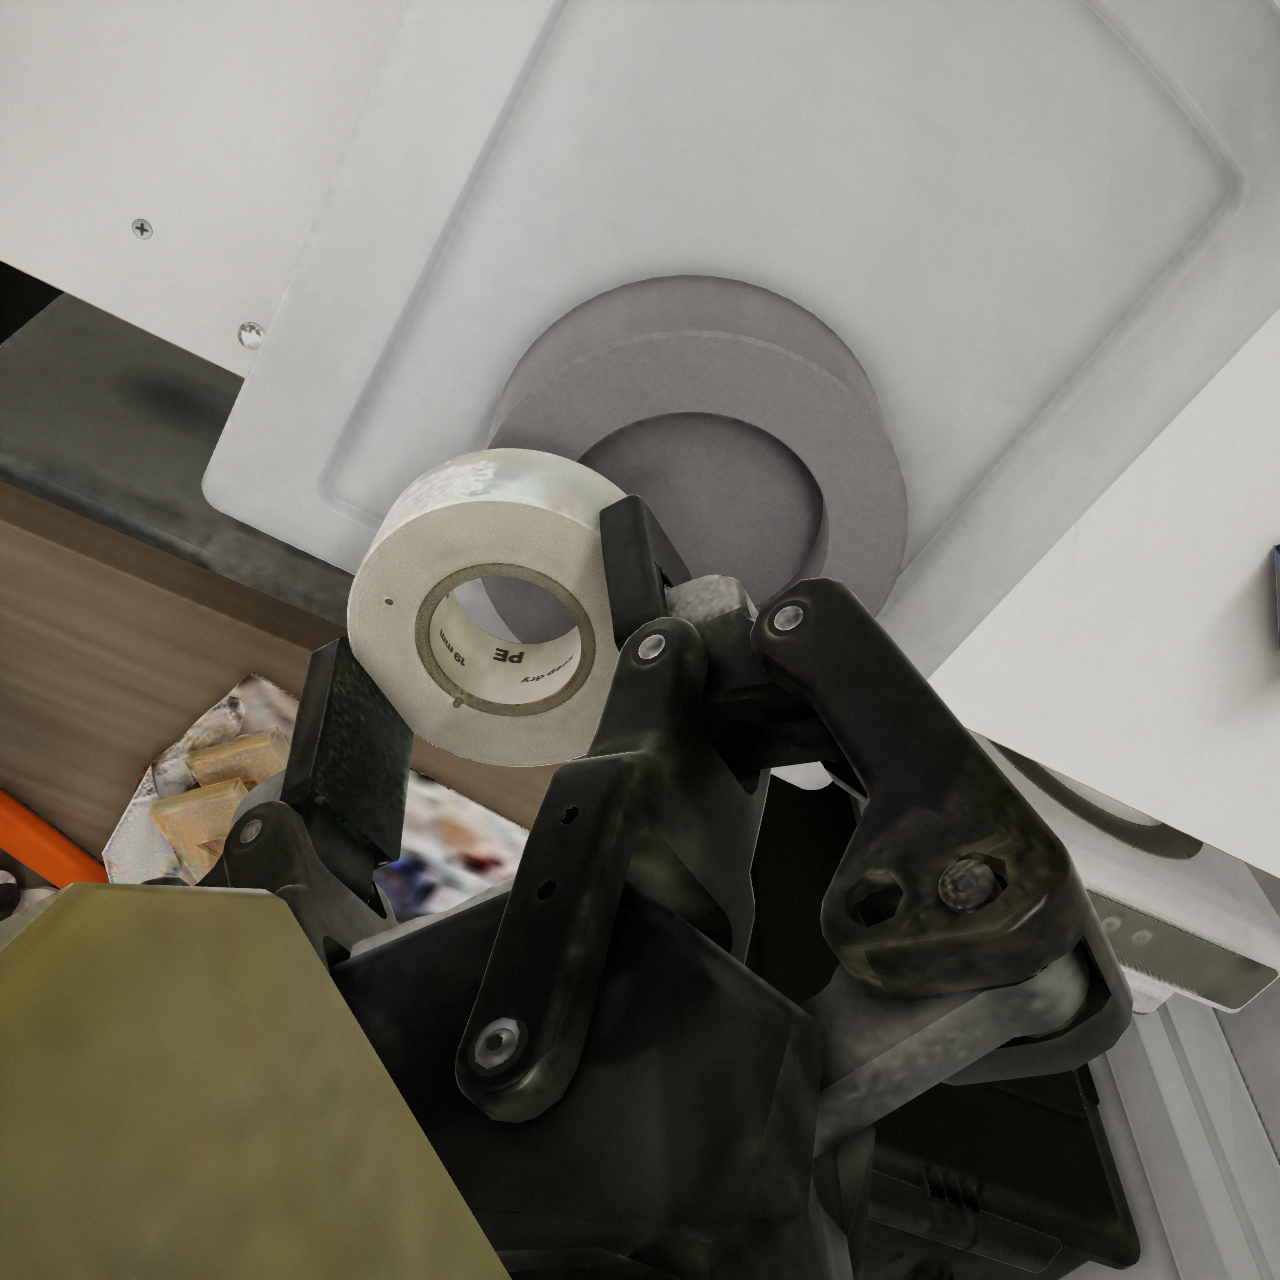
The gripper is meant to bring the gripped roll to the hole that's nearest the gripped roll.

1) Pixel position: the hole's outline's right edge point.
(827, 552)

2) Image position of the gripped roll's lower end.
(522, 584)

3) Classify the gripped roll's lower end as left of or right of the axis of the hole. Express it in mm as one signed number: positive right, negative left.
-31.7

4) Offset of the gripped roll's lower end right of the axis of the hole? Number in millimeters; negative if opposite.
-31.7

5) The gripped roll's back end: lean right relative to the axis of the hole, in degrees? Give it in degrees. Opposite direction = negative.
-3

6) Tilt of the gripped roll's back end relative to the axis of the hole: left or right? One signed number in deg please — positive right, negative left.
-3

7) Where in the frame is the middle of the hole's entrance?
(688, 541)

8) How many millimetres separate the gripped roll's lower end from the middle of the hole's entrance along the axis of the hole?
30.0 mm

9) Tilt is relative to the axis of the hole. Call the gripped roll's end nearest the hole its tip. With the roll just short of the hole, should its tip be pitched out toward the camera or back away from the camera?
Out toward the camera

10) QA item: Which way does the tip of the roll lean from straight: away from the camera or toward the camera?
The tip leans 3° away from the camera.

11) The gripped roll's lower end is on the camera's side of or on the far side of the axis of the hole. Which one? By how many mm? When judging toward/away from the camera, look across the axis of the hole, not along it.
5.7 mm to the camera's side

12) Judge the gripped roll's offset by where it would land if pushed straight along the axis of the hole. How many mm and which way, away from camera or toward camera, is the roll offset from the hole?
5.7 mm toward the camera.

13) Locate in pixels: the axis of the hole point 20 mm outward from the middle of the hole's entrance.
(689, 594)

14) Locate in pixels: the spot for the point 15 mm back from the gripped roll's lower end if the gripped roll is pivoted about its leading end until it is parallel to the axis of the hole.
(513, 631)

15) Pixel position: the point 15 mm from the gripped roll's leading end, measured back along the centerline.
(509, 627)

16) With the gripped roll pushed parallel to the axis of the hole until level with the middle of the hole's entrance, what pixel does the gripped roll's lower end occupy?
(536, 505)
